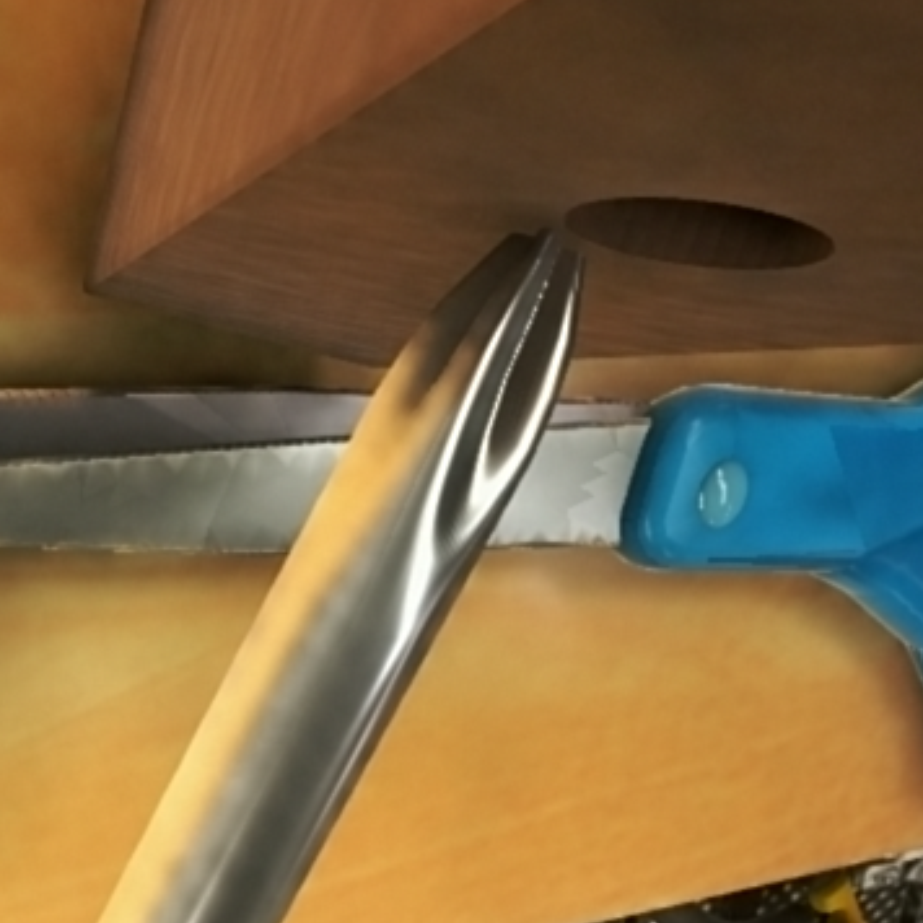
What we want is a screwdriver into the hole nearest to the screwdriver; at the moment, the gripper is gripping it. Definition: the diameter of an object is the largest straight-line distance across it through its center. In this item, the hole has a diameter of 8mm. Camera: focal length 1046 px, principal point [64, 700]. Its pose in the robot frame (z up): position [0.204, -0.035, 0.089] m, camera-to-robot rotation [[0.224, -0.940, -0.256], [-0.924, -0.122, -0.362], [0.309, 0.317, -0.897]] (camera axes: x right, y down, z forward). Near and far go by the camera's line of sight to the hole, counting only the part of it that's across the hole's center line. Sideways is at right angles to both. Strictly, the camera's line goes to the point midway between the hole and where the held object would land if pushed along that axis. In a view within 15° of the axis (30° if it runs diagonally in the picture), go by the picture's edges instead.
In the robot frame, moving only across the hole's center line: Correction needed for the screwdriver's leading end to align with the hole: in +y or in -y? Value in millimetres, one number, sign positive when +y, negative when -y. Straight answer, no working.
-2
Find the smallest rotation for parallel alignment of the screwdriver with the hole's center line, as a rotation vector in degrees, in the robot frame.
[0, -3, 16]
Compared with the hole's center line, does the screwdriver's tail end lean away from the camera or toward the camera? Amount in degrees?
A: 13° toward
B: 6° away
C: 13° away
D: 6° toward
A
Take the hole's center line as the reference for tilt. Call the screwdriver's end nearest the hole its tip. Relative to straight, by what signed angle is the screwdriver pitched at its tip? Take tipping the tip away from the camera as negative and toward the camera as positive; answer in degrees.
-13°
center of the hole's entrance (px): [691, 235]
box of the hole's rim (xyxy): [563, 197, 836, 269]
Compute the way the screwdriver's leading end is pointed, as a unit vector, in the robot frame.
[0.96, -0.27, -0.05]
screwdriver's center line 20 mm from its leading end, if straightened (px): [377, 767]
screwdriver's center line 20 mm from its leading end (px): [280, 743]
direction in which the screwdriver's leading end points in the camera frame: [0.45, -0.89, -0.10]
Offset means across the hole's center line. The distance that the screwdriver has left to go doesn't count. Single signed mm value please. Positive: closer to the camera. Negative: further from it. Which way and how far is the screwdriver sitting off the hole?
-2
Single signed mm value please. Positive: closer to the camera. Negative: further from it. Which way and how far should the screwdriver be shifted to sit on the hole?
2
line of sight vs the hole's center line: 76°
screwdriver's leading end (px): [547, 247]
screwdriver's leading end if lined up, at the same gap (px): [685, 253]
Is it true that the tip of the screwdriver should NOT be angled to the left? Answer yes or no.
no
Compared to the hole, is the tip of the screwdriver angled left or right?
Right.
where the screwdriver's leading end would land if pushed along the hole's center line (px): [552, 231]
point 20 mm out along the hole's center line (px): [488, 802]
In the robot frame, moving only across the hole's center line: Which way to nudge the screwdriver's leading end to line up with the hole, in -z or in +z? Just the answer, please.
+z
